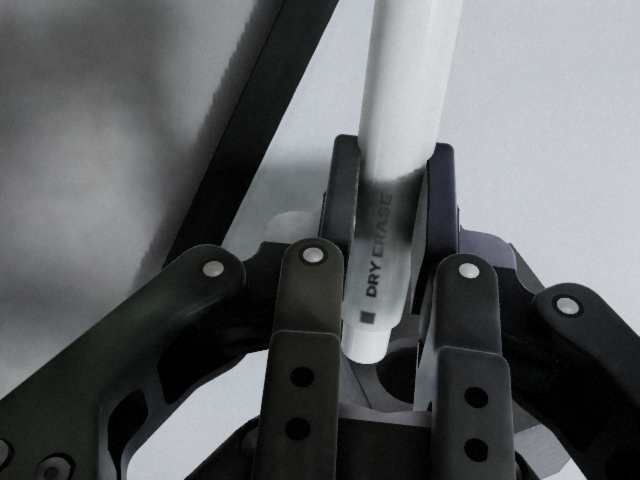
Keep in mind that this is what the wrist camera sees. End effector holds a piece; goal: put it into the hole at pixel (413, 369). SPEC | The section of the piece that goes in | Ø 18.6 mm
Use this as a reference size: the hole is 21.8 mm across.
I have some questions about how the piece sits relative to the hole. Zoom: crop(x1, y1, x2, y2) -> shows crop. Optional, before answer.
crop(160, 160, 480, 480)
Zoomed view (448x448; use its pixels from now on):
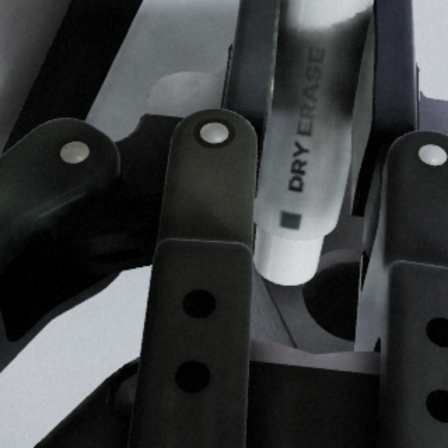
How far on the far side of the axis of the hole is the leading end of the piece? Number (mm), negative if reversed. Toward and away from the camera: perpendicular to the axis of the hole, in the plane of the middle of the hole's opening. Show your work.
Leading end at (284, 266), hole at (354, 293)
Gap along the axis ≈ 2.2 mm
Pushed straight in, it lands at (283, 271)
Its miss has a component of 1.4 px further from the camera
Scale that way ≈ 4.12 px/mm
Offset = 1.4 / 4.12 = 0.3 mm
Answer: 0.3
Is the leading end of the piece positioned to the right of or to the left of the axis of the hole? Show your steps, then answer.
Leading end at (284, 266), hole at (354, 293)
Gap along the axis ≈ 2.2 mm
Pushed straight in, it lands at (283, 271)
Its miss has a component of 74.3 px to the left
Scale that way ≈ 4.85 px/mm
Offset = 74.3 / 4.85 = 15.3 mm
Answer: left
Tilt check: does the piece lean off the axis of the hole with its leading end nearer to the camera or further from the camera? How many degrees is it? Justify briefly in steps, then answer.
Leading end at (284, 266)
50 mm back along its center line: (318, 53)
If it were straight, that would be at (317, 106)
The difference has a component of 61.9 px further from the camera
At about 4.16 px/mm, that's 61.9 / 4.16 = 14.9 mm
Its back end leans asin(14.9 / 50) = 17° that way, so its leading end points nearer to the camera
Answer: 17° nearer
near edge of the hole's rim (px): (344, 339)
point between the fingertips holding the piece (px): (321, 16)
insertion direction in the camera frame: [-0.06, 0.66, 0.75]
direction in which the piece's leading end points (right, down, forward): [-0.09, 0.85, 0.51]
